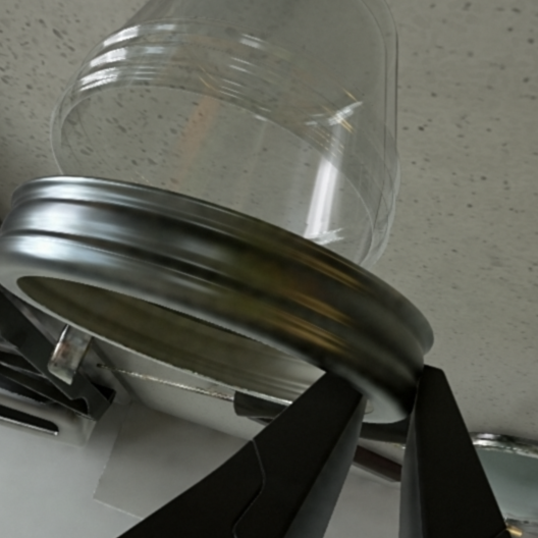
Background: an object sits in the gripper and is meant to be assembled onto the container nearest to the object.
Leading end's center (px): (214, 280)
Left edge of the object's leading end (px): (16, 207)
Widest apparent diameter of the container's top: 357 px
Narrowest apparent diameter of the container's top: 178 px
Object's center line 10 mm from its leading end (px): (199, 326)
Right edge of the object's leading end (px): (413, 354)
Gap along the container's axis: 18.7 mm
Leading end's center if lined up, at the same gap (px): (178, 275)
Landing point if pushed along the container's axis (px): (242, 209)

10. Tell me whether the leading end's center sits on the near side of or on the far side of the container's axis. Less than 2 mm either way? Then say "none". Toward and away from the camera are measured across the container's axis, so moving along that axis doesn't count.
Near side

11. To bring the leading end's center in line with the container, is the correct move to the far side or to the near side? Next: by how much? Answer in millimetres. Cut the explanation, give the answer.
Far side, 5.0 mm

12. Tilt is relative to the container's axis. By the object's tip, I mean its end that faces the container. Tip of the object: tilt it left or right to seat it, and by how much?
Right by 2°

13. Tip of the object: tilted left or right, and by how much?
Left by 2°

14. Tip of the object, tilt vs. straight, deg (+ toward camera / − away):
9°

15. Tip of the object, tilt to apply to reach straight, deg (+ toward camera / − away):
-9°
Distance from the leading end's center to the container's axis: 9.2 mm
